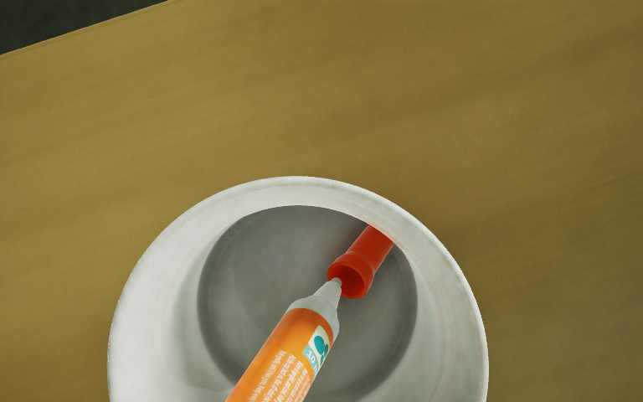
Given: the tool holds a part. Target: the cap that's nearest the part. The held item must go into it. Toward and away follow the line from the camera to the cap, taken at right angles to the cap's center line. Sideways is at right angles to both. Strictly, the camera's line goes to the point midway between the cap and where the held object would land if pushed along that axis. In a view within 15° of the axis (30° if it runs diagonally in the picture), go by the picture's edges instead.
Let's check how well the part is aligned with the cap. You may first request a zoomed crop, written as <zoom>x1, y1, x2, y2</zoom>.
<zoom>260, 260, 380, 380</zoom>
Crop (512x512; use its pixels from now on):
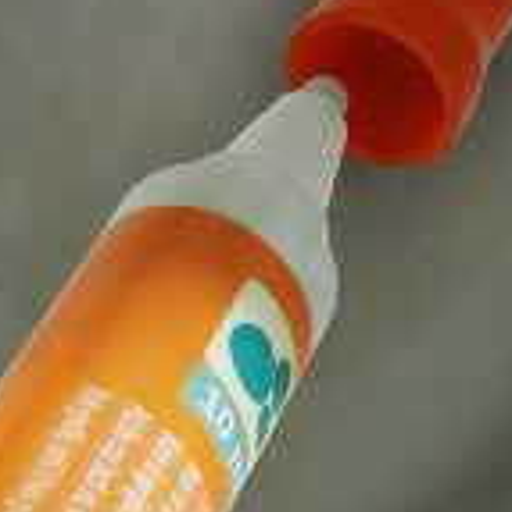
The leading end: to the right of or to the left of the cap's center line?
left
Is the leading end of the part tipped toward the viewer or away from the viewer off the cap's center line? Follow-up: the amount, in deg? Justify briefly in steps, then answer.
If it were straight, the part would be seen about 47° from end-on
It's seen about 35° from end-on
Its rear end leans 47 - 35 = 12° toward the viewer, so its leading end points away from the viewer
Answer: 12° away
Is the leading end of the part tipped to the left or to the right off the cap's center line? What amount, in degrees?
3° left
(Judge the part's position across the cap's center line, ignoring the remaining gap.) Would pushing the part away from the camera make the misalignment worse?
No
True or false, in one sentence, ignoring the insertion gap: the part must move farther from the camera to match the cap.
True, it must move farther from the camera.
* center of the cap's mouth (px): (371, 90)
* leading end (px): (328, 92)
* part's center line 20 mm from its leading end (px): (246, 228)
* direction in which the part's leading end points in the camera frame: [0.32, -0.38, 0.87]
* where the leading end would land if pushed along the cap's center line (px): (351, 61)
